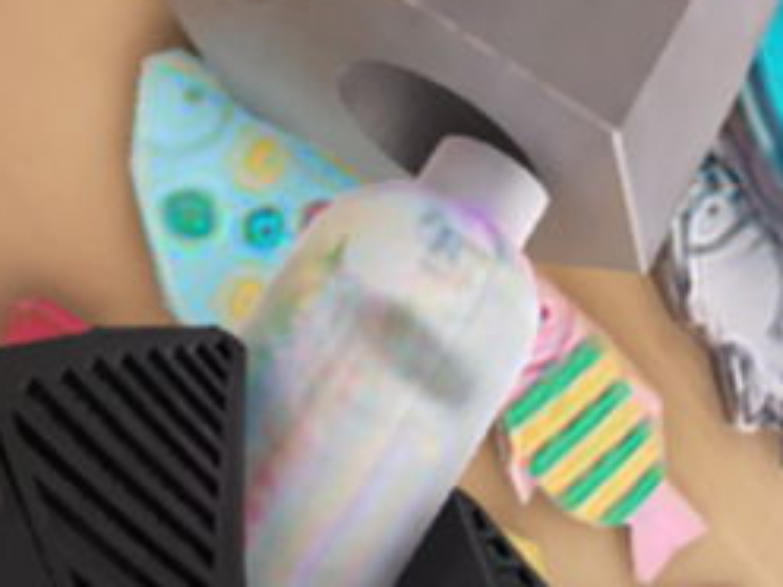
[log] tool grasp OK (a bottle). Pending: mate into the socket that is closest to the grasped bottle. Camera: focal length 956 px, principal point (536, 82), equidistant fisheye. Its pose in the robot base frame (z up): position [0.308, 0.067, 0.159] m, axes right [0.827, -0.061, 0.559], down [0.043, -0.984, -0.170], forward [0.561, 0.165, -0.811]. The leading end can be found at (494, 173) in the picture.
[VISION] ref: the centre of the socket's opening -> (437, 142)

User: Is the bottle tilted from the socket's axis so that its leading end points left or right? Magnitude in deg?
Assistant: 0°
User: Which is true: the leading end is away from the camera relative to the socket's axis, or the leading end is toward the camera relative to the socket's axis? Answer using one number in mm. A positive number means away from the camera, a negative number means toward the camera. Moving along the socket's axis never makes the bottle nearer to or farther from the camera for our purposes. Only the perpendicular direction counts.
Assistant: -5
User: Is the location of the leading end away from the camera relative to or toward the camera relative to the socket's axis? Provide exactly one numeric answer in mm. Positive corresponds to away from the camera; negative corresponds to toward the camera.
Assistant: -5
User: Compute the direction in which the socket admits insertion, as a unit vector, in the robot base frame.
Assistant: [0.63, 0.78, 0.00]
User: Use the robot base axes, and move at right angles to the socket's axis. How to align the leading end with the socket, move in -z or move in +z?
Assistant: -z
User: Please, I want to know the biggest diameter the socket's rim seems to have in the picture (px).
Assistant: 241
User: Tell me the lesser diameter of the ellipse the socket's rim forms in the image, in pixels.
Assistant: 92
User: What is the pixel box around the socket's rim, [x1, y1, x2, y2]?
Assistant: [337, 60, 543, 215]
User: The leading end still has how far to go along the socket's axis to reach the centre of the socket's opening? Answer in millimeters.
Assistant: 2 mm
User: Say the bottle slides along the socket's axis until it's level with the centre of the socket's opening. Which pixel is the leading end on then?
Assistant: (500, 164)
